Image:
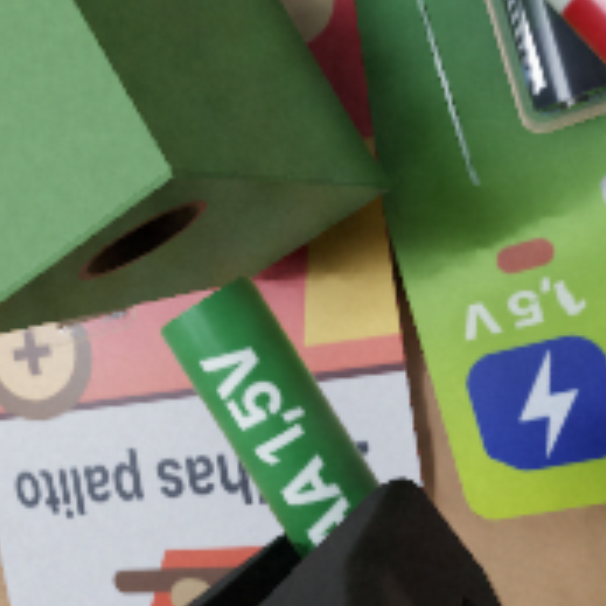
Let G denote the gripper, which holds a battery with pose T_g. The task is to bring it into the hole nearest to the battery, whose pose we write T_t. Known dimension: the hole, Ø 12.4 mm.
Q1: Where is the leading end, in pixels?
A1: [202, 300]
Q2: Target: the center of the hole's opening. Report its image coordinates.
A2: [142, 241]
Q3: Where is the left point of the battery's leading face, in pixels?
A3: [156, 329]
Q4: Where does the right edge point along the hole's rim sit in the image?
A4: [199, 208]
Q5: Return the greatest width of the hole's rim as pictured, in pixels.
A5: 129
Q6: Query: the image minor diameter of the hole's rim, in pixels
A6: 26
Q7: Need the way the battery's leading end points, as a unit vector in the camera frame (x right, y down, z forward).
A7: [-0.53, -0.85, -0.01]
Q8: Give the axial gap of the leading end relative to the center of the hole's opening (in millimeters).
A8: 7.8
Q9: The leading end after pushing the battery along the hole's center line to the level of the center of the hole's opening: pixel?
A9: [162, 230]
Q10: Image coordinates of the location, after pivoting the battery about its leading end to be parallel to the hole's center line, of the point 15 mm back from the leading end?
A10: [280, 437]
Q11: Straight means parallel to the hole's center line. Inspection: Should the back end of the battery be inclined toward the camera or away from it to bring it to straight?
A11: The back end should be inclined 5° toward the camera.
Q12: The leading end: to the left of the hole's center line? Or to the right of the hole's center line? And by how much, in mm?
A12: 2.1 mm right
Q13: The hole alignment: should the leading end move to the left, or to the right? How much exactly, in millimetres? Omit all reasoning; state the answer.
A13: 2.1 mm left
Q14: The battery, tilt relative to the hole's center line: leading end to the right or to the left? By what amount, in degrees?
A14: 2° left
